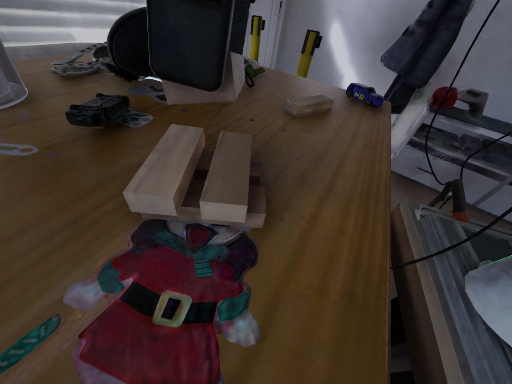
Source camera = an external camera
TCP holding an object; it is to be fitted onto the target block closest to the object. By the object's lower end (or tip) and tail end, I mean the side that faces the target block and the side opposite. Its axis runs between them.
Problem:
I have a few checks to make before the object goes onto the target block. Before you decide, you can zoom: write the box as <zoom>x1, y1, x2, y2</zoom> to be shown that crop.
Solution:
<zoom>110, 30, 380, 300</zoom>
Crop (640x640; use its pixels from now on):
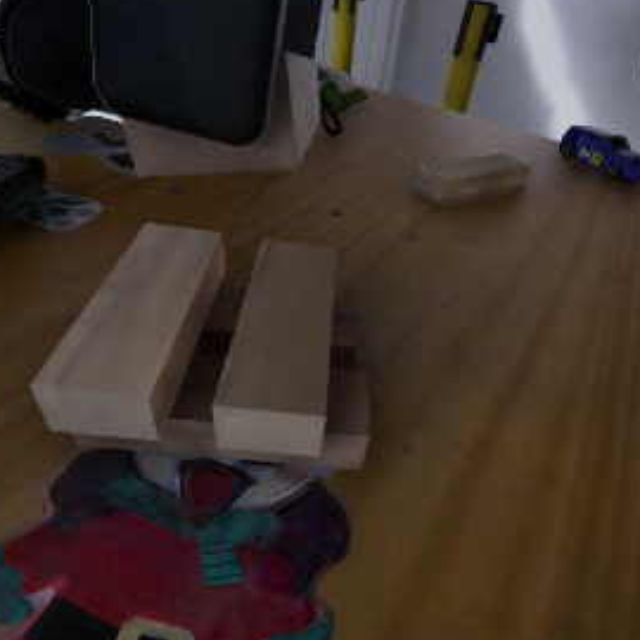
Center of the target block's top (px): (288, 309)
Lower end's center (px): (256, 142)
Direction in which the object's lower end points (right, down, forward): [0.05, 0.83, 0.56]
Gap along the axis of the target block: 40.1 mm
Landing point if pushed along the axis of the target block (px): (257, 296)
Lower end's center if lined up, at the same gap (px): (296, 154)

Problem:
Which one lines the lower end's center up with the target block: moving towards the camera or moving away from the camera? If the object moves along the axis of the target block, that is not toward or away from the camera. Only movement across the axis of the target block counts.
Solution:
Towards

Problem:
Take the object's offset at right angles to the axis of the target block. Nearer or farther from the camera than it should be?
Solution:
farther

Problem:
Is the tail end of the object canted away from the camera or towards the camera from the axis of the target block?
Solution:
Away

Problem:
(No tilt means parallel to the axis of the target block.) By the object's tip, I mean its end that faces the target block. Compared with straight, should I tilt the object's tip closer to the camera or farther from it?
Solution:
Farther from the camera.

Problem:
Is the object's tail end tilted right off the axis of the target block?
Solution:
No
